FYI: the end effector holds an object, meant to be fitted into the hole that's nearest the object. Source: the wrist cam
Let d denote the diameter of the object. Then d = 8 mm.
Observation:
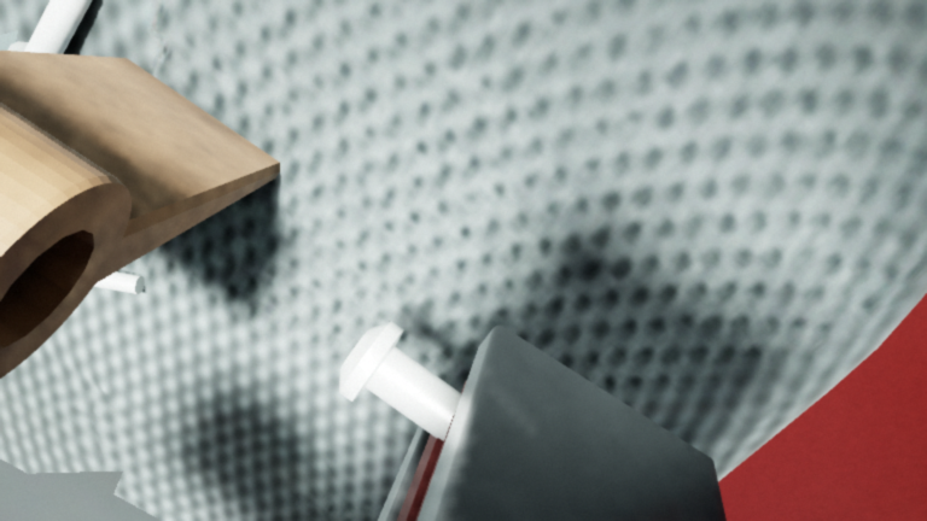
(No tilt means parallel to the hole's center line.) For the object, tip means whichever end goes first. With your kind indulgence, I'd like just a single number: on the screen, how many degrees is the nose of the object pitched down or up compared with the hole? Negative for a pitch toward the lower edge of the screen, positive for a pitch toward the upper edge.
+3°

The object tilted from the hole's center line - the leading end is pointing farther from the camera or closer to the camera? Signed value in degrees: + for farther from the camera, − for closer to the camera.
7

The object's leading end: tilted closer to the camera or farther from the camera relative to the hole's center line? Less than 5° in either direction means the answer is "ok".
farther

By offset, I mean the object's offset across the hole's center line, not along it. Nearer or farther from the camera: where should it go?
nearer
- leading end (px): (355, 349)
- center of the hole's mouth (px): (43, 289)
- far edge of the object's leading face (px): (355, 353)
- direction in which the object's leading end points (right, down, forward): [-0.82, -0.58, 0.02]
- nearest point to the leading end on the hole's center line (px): (297, 447)
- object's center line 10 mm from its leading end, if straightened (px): (445, 407)
